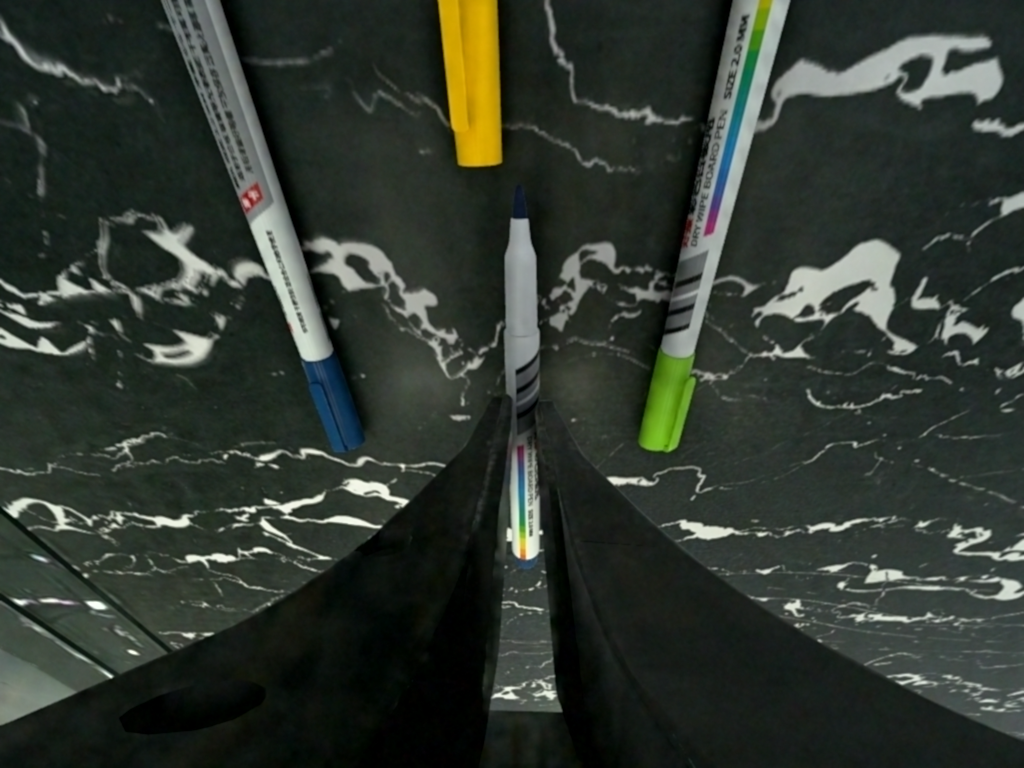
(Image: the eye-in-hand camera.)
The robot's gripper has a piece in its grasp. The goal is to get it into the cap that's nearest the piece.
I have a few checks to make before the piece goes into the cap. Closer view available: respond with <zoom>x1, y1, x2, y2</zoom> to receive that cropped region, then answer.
<zoom>430, 140, 620, 330</zoom>
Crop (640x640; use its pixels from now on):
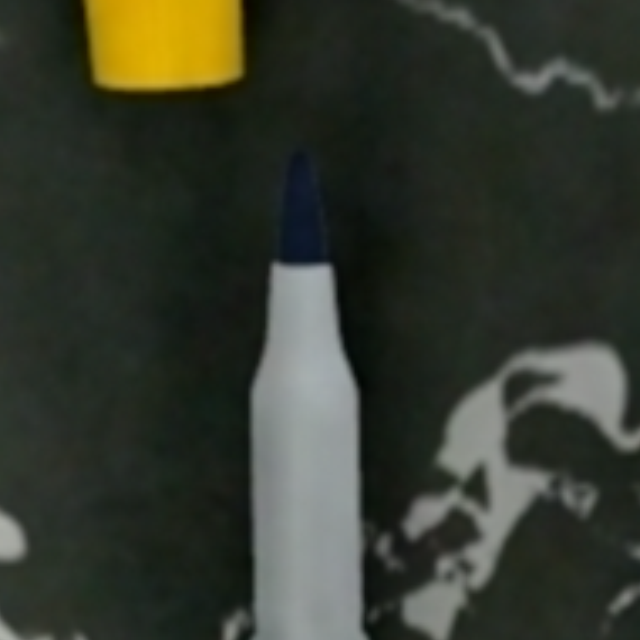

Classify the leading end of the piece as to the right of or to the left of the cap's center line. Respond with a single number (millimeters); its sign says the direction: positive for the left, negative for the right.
-9.2

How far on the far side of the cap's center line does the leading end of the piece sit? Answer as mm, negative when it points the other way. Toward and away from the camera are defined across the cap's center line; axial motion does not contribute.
-9.5

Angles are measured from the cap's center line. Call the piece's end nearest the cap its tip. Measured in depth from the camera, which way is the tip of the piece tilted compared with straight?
Away from the camera
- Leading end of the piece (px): [299, 149]
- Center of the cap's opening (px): [168, 78]
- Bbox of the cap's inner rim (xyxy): [105, 69, 231, 87]
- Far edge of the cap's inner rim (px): [170, 69]
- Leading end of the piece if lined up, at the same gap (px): [172, 132]
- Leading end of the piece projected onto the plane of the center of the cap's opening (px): [298, 90]
